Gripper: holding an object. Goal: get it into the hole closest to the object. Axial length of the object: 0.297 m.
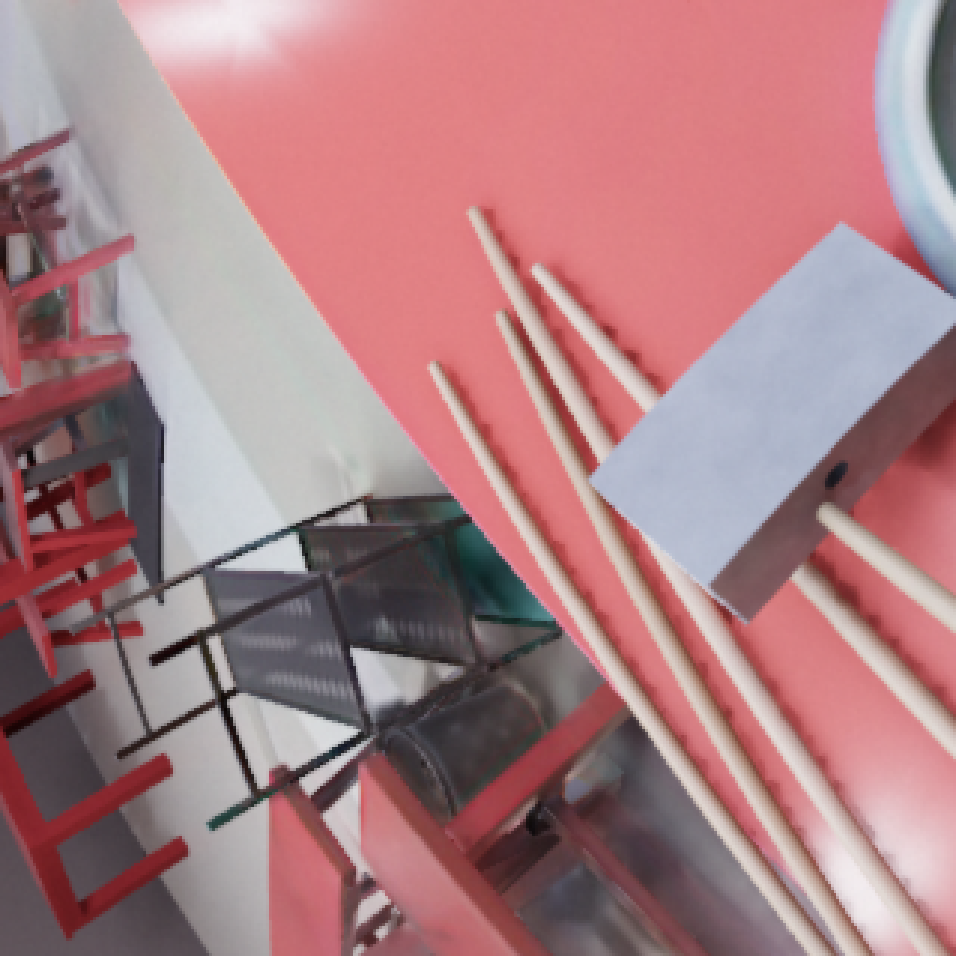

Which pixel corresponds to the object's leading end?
(822, 509)
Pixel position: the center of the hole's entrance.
(836, 475)
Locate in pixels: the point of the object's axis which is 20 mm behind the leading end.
(896, 567)
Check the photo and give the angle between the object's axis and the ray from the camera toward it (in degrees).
60°
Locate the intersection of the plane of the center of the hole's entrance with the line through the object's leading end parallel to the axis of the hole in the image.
(814, 502)
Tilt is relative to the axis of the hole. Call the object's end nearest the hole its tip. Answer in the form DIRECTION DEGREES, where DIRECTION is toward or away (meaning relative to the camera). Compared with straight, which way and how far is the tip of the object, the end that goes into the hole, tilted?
away 5
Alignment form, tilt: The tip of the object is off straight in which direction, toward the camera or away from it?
The tip is off straight by 5° away from the camera.
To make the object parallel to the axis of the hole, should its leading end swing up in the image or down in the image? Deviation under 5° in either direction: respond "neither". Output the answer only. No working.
neither
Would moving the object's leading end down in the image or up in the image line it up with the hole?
Up
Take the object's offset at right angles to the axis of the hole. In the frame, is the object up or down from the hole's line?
It's down from the line in the frame.
